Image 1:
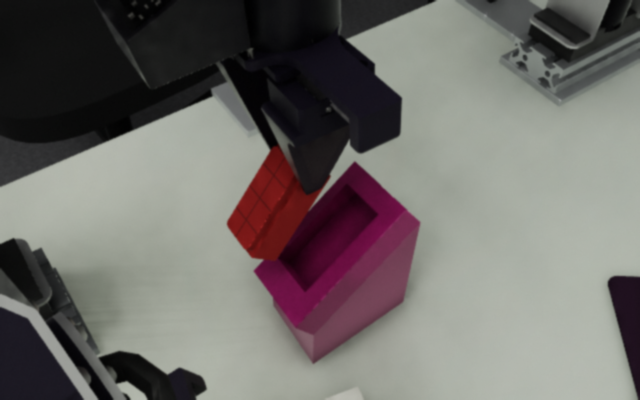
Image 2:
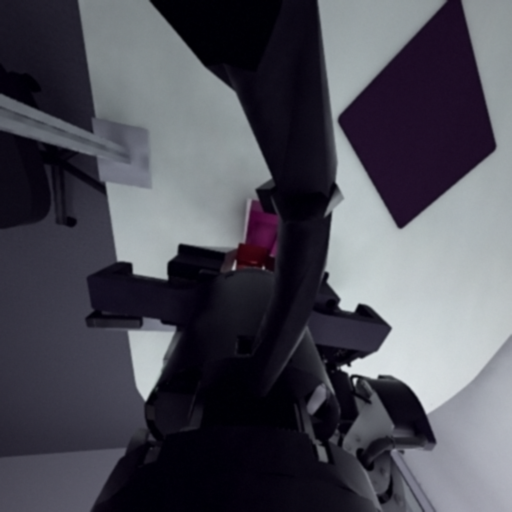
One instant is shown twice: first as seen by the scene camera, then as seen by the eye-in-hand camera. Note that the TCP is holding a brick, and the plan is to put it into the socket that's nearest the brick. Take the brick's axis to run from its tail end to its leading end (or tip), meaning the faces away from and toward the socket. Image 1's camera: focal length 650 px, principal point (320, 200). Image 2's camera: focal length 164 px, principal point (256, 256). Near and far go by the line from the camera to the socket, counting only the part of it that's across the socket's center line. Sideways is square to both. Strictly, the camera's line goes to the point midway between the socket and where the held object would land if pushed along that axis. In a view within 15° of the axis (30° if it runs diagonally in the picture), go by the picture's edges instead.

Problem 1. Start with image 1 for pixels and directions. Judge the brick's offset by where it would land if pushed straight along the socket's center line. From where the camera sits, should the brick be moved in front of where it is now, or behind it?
in front
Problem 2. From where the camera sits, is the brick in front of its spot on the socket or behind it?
behind
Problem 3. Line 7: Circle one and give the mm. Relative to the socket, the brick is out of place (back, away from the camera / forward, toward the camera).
Back, away from the camera, 13.9 mm
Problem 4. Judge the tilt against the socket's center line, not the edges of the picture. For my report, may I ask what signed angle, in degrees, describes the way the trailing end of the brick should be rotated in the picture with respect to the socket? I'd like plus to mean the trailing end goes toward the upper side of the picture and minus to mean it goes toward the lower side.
+15°
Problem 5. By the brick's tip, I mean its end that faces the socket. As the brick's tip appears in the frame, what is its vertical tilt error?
Tip tilted up
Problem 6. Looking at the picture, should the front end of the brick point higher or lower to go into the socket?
lower
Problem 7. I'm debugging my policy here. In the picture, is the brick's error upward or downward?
Upward
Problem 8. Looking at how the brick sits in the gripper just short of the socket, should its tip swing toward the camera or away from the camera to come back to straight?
Its tip should swing 3° away from the camera.
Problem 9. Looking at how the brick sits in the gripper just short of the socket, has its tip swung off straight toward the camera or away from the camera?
Its tip has swung 3° toward the camera.
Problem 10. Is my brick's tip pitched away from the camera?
No.
